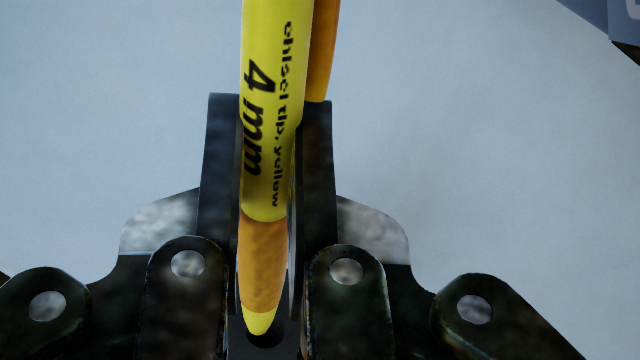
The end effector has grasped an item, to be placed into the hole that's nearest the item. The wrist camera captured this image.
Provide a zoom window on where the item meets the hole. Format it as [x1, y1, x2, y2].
[160, 220, 300, 360]
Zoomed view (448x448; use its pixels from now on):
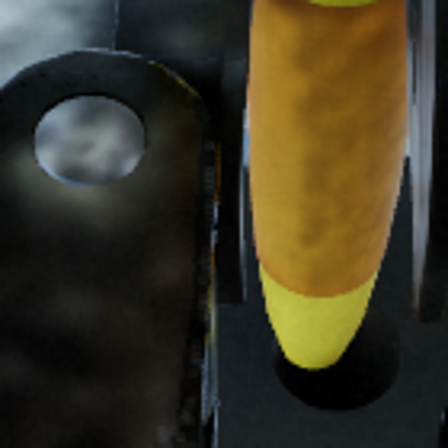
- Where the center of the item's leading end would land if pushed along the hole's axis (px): (310, 398)
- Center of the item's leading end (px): (313, 343)
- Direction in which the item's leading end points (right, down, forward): [-0.09, 0.67, 0.74]
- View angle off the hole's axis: 30.3 degrees
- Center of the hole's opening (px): (337, 352)
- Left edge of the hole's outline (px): (271, 348)
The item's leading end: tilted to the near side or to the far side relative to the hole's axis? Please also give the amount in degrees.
Near side, 0.5 degrees
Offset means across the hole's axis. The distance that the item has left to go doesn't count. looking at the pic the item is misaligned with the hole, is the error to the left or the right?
to the left
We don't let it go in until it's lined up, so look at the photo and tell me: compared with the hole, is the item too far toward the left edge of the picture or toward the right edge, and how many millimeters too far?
Toward the left edge, 2.0 mm
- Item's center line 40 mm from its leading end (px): (331, 39)
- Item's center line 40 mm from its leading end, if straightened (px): (329, 43)
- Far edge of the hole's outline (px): (340, 295)
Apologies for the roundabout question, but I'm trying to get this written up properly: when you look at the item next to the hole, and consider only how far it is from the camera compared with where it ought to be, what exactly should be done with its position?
Move it farther from the camera
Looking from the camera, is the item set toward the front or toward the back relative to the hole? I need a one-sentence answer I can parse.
It is set toward the front.
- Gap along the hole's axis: 8.8 mm
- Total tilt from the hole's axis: 0.5 degrees
